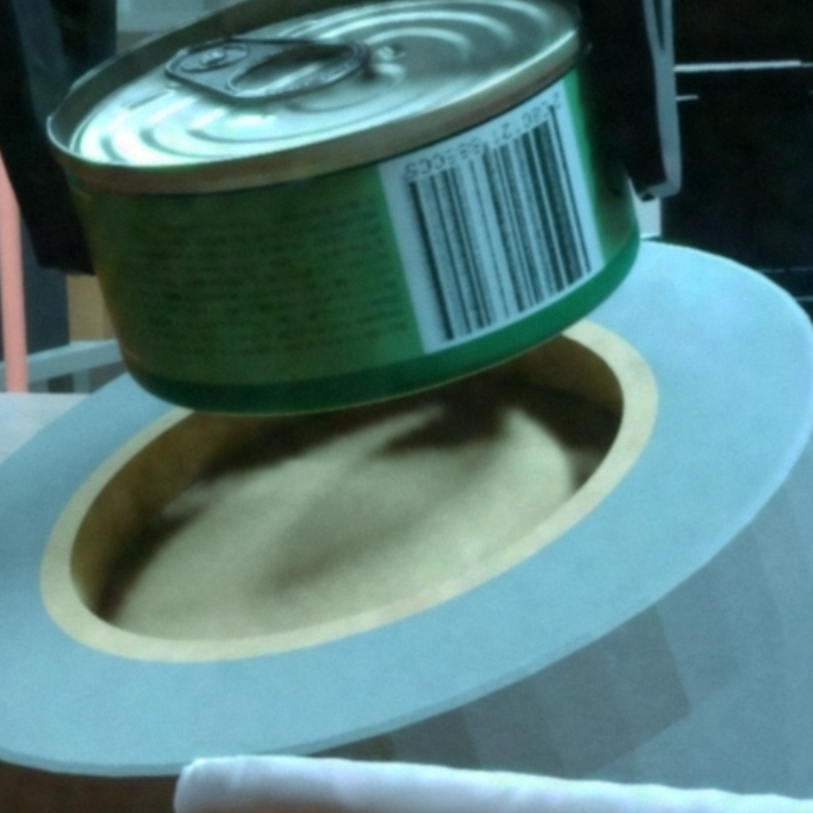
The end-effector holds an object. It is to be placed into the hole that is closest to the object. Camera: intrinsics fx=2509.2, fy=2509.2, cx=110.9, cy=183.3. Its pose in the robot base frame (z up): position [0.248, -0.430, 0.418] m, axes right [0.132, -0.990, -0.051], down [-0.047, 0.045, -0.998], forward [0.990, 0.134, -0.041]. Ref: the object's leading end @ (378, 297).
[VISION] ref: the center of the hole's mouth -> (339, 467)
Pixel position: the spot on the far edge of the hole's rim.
(302, 356)

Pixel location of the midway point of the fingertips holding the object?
(340, 210)

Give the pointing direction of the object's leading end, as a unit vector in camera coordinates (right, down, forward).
[0.27, 0.91, 0.31]

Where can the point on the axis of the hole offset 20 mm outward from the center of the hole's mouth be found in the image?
(289, 338)

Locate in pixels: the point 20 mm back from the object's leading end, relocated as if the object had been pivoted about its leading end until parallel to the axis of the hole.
(331, 168)

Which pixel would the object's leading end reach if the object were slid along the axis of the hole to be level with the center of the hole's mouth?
(411, 389)

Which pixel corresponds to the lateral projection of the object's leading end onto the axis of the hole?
(303, 373)

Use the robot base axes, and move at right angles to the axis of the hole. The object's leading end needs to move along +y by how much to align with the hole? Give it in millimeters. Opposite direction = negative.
+10

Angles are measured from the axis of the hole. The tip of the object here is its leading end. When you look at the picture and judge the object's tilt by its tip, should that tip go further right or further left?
The tip should go further right.

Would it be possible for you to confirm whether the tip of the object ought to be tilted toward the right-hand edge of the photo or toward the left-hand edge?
It ought to be tilted toward the right-hand edge.

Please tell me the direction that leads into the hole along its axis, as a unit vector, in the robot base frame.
[0.31, -0.27, -0.91]

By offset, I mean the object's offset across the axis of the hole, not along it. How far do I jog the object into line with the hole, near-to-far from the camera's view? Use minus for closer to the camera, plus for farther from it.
-15 mm

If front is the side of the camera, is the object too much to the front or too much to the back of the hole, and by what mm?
Too much to the back, 15 mm.

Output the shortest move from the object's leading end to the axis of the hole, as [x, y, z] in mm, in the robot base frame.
[-15.6, 9.9, -8.2]

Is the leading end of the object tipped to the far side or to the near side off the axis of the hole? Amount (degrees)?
0.6° to the near side

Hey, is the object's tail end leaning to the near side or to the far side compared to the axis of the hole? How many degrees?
0.6° to the far side
